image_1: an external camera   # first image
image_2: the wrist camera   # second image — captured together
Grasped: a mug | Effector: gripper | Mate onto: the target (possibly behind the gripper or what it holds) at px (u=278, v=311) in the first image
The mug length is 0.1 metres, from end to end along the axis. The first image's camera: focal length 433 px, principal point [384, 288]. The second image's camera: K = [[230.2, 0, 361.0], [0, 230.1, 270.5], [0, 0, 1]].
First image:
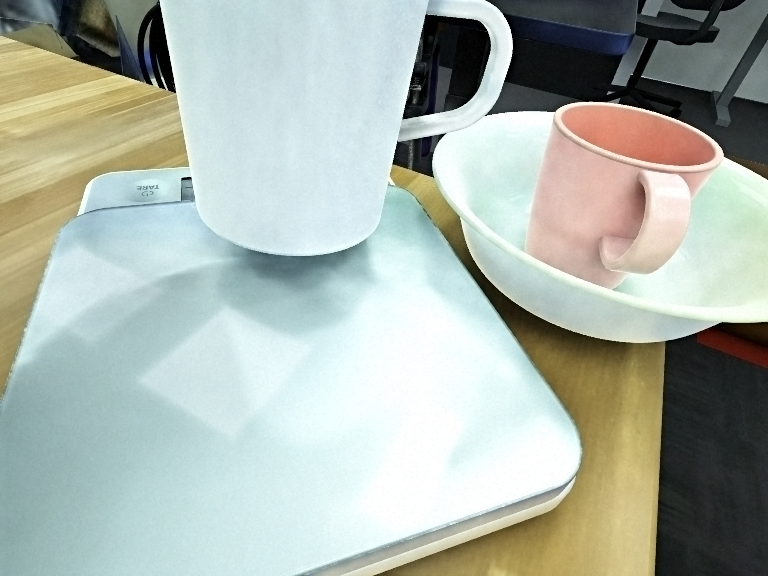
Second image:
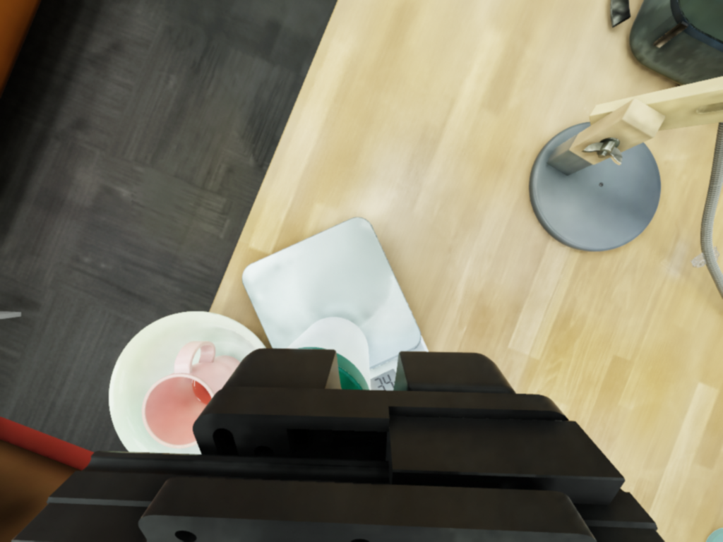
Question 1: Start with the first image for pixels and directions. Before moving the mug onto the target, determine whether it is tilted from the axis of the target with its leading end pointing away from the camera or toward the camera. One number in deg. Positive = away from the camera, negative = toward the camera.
-3

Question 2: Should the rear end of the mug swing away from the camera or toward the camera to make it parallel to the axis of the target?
toward

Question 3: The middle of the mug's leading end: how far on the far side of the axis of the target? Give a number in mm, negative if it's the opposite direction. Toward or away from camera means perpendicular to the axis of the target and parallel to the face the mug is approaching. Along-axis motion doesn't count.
38

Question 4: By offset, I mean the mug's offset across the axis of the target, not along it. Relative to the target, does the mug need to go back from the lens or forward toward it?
Forward toward the lens, 38 mm.
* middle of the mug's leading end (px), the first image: [292, 207]
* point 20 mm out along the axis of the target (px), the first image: [273, 264]
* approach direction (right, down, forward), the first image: [-0.09, 0.73, 0.67]
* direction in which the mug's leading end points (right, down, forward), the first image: [-0.15, 0.77, 0.62]
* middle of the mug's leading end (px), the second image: [334, 349]
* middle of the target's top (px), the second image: [331, 307]
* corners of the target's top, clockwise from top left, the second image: [235, 270], [365, 211], [426, 344], [297, 404]
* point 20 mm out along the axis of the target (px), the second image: [329, 310]
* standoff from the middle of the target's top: 16 mm
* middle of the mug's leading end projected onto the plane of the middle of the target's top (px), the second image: [336, 344]
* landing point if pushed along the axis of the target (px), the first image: [294, 241]

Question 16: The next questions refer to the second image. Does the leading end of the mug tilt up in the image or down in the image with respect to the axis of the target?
up
